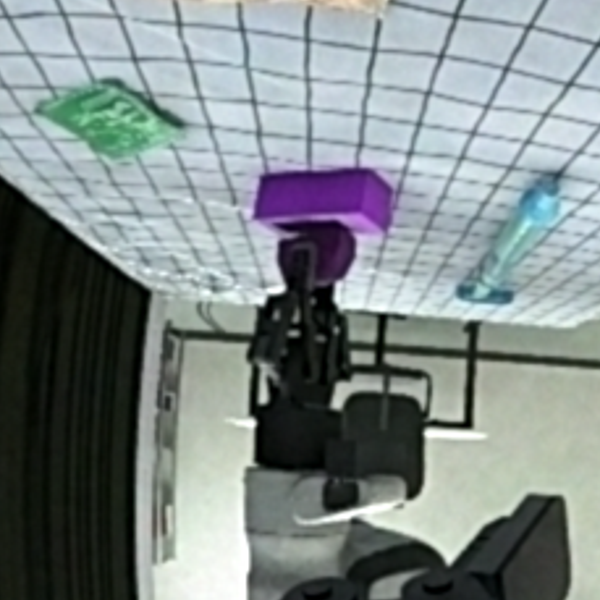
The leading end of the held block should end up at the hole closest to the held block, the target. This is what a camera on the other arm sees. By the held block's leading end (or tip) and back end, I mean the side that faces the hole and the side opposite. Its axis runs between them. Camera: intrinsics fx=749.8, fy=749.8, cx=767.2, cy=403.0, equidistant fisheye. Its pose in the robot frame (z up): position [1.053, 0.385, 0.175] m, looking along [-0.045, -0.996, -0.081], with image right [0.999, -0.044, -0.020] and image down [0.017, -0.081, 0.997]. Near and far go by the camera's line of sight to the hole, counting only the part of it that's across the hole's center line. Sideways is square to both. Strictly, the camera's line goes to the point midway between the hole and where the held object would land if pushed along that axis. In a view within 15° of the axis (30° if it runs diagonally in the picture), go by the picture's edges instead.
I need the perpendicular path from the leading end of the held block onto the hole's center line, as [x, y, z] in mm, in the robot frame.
[-1.6, 7.8, 0.0]
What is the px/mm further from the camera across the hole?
0.3
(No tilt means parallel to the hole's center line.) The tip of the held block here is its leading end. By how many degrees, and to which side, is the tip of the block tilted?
6.3° to the left
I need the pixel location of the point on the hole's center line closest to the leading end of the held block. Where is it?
(310, 236)
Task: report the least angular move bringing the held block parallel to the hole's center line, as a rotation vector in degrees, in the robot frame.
[-1, -7, 0]
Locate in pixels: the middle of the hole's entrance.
(311, 226)
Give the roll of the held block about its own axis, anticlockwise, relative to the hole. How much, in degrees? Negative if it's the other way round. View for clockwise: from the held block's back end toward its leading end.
+1.0
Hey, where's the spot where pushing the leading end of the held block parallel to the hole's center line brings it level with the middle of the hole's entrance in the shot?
(318, 229)
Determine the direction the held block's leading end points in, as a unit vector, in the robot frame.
[-0.12, 0.02, -0.99]
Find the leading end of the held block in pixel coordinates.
(316, 238)
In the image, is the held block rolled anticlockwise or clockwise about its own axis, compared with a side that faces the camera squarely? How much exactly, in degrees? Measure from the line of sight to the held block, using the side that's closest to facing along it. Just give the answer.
anticlockwise, 29.8 deg
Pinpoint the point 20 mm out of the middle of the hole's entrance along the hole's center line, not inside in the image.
(307, 250)
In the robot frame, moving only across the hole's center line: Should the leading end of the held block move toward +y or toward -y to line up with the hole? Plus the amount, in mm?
Hard to tell from this view: probably between 2 mm -y and 12 mm +y. I'd look again from closer, or from another side.
